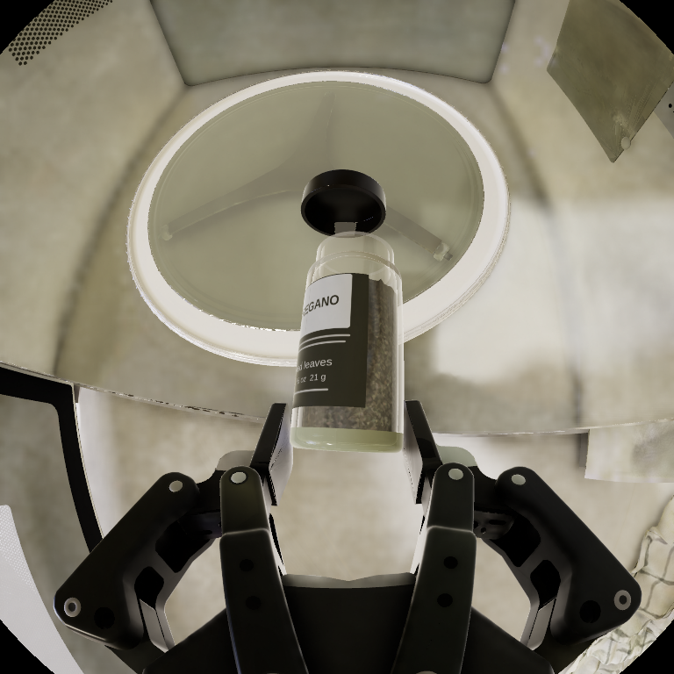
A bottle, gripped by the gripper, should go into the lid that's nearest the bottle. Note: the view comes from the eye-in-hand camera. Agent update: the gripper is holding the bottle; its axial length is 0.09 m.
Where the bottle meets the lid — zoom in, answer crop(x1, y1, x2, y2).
crop(180, 140, 540, 500)
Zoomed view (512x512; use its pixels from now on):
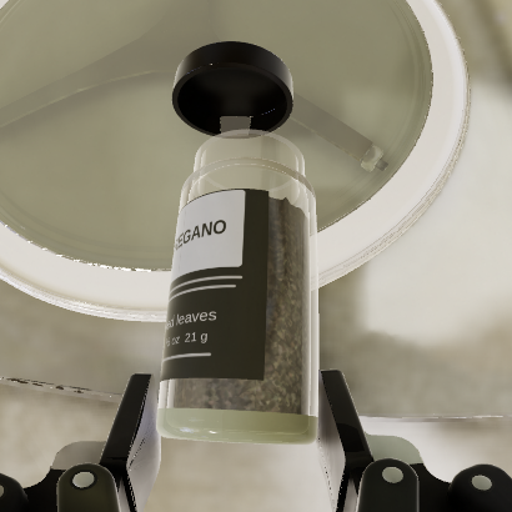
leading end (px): (249, 165)
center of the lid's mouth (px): (232, 105)
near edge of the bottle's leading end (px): (252, 129)
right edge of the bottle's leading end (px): (303, 168)
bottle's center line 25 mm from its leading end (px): (247, 228)
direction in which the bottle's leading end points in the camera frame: [0.06, -0.93, 0.36]
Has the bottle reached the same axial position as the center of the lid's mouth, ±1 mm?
no
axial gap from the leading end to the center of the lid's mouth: 24.9 mm
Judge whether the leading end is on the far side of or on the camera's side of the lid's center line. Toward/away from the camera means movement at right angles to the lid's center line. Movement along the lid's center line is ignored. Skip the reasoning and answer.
far side
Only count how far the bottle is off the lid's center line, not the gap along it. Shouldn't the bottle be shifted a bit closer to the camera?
Yes
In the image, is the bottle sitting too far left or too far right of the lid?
Right
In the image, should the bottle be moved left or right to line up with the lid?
Left
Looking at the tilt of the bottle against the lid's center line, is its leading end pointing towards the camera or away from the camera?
away
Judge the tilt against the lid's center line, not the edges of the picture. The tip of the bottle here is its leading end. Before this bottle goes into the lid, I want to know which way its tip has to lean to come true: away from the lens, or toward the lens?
Toward the lens
